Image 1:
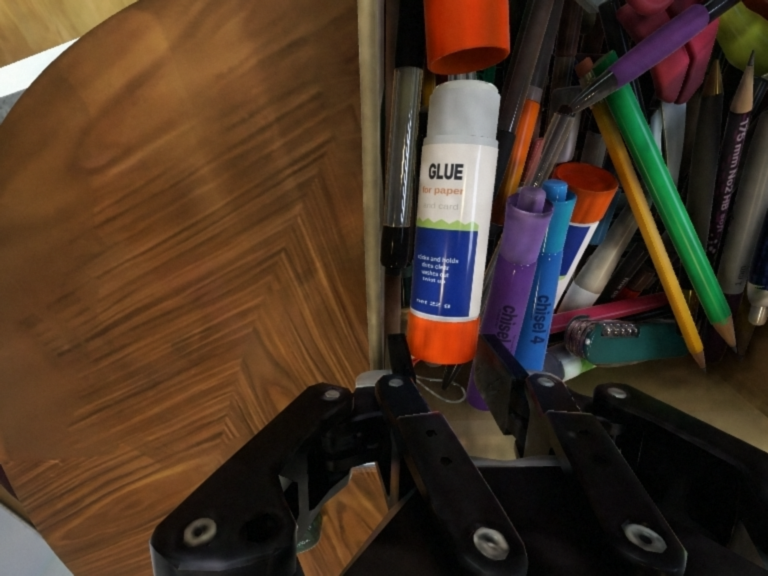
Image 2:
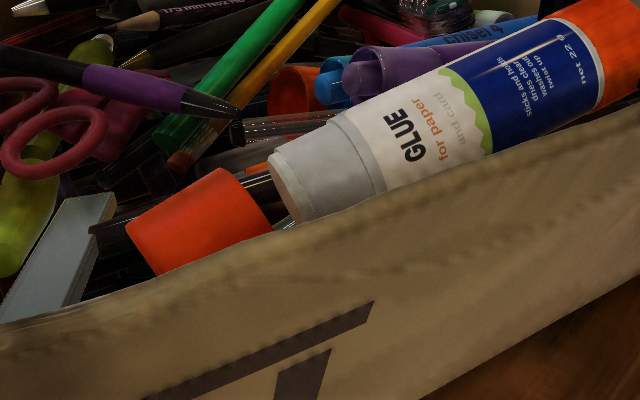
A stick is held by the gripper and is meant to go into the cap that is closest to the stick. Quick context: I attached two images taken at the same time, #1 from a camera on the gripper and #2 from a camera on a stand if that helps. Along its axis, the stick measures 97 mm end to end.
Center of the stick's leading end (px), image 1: (465, 88)
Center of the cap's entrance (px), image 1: (468, 61)
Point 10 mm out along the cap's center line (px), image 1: (470, 92)
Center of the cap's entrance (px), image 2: (253, 216)
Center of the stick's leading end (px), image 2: (286, 200)
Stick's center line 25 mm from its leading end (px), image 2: (378, 152)
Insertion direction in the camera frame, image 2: [-0.79, 0.55, -0.26]
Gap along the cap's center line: 0.85 cm
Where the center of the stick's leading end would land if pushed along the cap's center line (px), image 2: (256, 220)
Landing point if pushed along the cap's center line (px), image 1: (463, 62)

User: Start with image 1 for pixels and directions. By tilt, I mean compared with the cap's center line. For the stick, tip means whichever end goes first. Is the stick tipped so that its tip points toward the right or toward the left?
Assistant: Its tip points toward the right.

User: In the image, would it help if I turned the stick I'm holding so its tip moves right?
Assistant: No

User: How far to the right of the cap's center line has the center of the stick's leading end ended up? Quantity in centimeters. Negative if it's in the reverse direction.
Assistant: -0.15

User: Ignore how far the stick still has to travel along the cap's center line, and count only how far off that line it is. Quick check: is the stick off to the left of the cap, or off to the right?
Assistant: It's off to the left.

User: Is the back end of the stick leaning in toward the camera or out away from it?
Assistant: toward

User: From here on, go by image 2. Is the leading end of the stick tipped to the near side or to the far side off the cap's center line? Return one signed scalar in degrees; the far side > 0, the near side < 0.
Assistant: 6.1
